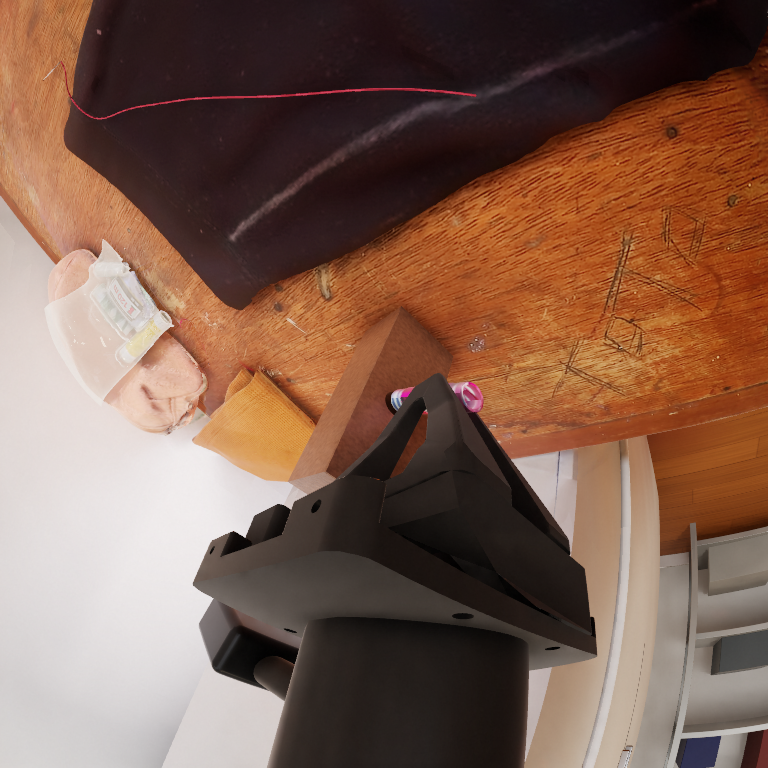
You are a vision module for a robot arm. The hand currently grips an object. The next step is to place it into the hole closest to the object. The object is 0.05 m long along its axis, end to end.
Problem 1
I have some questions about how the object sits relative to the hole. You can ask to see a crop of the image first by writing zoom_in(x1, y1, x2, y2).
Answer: zoom_in(360, 310, 500, 450)
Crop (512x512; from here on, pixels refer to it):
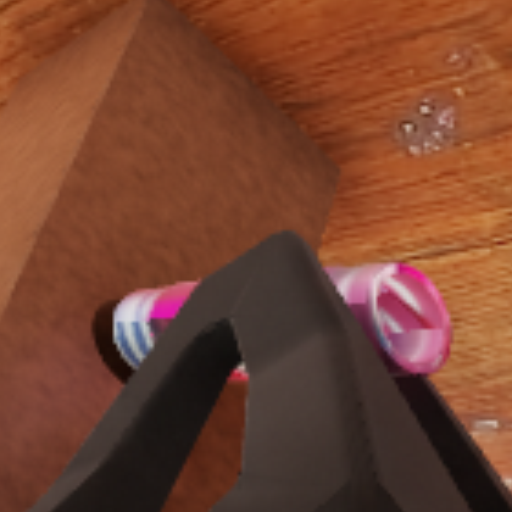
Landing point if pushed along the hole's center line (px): [131, 343]
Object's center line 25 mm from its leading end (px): [266, 327]
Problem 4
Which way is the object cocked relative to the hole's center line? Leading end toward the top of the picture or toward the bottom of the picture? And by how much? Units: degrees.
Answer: 11° up
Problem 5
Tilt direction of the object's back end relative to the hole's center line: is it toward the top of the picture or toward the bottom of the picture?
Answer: Down
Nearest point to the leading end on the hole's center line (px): [156, 337]
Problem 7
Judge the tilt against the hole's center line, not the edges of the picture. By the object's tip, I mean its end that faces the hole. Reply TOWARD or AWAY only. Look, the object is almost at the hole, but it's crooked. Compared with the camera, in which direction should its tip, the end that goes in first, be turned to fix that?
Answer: TOWARD
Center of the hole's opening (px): [136, 346]
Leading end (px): [151, 334]
